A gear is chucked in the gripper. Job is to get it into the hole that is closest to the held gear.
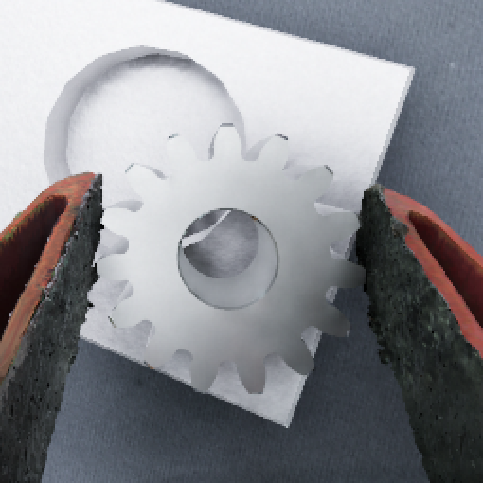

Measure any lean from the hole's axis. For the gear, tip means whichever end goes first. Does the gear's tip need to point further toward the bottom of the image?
No
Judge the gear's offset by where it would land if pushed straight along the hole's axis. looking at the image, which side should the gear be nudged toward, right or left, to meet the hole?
left
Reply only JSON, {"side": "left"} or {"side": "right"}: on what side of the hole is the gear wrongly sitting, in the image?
{"side": "right"}
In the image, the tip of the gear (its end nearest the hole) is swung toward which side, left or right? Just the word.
left
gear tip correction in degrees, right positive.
8
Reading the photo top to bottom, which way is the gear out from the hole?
Toward the bottom
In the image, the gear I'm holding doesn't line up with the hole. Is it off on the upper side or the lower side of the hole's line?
lower
